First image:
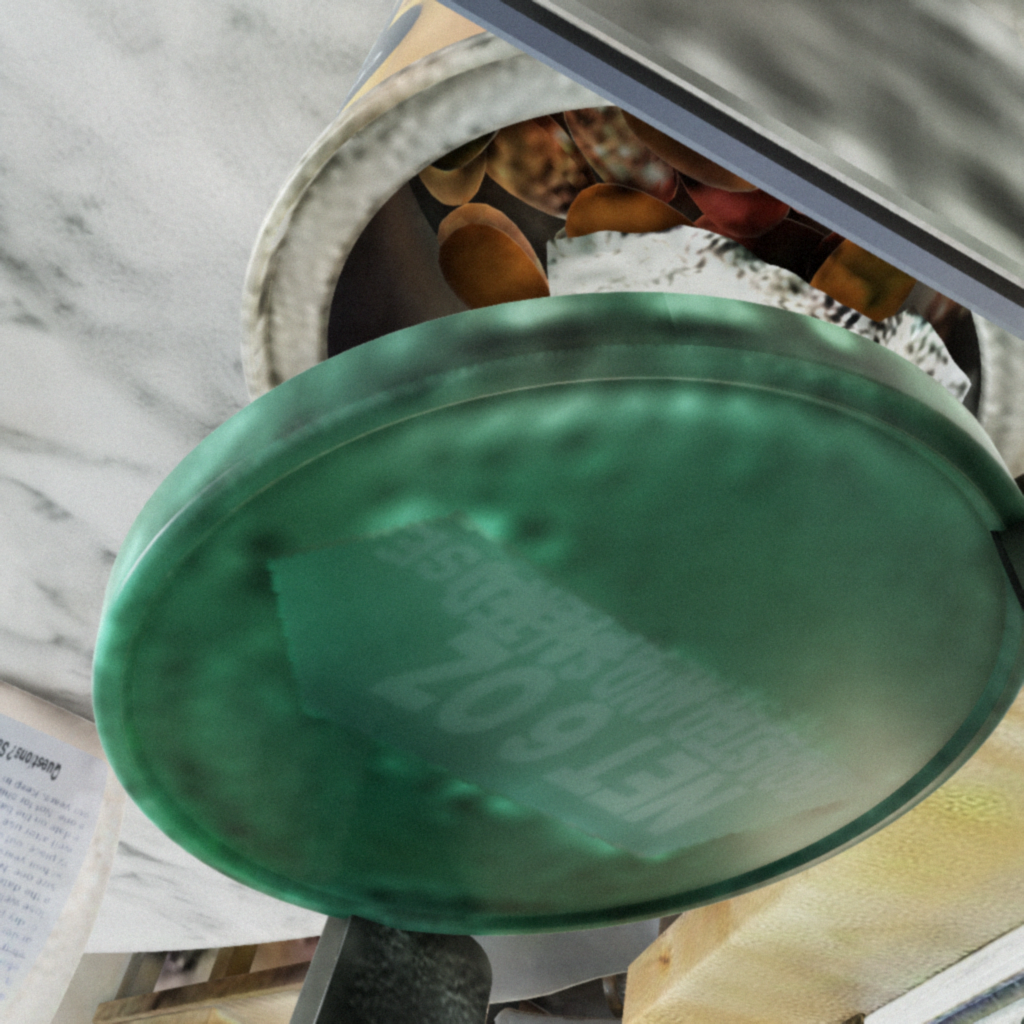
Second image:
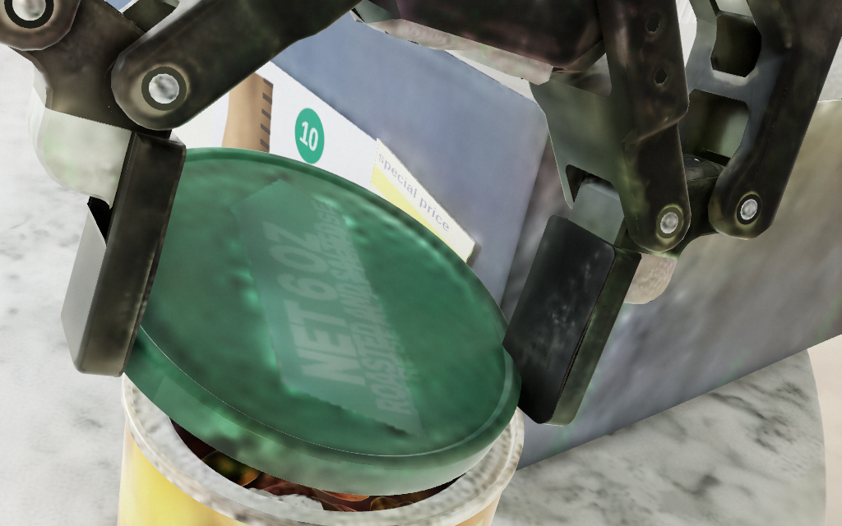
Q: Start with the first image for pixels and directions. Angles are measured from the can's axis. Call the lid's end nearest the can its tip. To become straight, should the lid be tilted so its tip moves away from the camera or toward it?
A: It should be tilted so its tip moves toward the camera.

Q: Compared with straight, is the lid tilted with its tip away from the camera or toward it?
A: It's tilted with its tip away from the camera.

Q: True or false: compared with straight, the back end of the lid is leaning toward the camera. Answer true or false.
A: true

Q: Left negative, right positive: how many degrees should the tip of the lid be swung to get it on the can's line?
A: 15°

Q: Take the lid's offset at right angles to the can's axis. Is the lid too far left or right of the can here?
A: left

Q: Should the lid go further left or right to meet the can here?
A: right

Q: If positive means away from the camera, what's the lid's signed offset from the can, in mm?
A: +11 mm

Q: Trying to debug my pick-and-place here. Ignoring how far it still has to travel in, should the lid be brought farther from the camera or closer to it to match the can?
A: Closer
